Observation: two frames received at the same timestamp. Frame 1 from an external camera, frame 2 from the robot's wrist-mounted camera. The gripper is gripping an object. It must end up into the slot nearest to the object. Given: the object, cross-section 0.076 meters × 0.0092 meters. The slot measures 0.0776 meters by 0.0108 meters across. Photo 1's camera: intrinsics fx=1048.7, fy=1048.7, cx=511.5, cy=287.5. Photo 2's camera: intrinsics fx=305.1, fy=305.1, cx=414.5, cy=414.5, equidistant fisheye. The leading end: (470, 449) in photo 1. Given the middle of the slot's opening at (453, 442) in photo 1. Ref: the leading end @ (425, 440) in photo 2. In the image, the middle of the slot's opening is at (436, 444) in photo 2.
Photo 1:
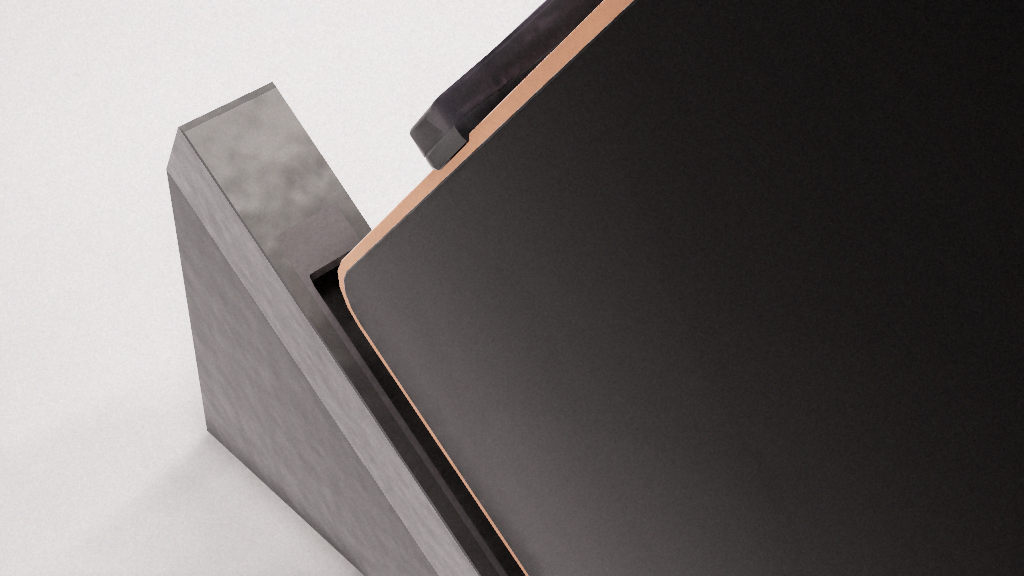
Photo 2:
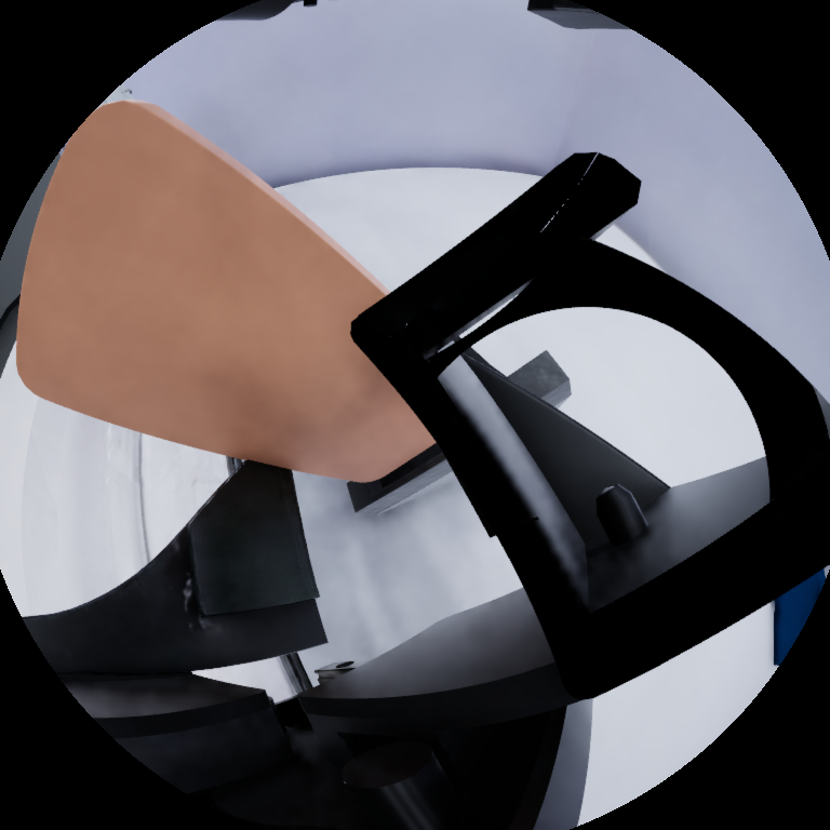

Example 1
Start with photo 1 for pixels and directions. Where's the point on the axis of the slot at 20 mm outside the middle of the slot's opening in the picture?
(496, 427)

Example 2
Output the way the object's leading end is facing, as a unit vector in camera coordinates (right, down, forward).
[-0.41, 0.24, 0.88]

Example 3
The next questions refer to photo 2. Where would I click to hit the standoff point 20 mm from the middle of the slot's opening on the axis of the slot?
(416, 434)

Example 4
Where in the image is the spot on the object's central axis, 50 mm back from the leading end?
(357, 411)

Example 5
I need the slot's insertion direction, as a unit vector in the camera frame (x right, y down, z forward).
[0.50, 0.29, 0.81]

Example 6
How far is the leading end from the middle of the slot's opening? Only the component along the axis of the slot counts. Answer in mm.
8 mm

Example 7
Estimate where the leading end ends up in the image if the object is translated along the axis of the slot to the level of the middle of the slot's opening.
(432, 443)

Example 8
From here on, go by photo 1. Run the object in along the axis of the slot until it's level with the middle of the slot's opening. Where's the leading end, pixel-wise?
(453, 454)

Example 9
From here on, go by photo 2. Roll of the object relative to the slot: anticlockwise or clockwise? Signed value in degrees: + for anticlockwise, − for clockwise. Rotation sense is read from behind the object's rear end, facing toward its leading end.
0

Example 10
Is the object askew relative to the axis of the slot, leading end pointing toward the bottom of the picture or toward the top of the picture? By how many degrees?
Up, 1°

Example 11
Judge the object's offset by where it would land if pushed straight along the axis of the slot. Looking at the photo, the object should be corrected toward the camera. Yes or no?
Yes

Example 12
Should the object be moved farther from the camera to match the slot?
No

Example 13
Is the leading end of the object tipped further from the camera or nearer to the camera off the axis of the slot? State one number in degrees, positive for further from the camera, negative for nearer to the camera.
0

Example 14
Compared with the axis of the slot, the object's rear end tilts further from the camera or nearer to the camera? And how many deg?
0°
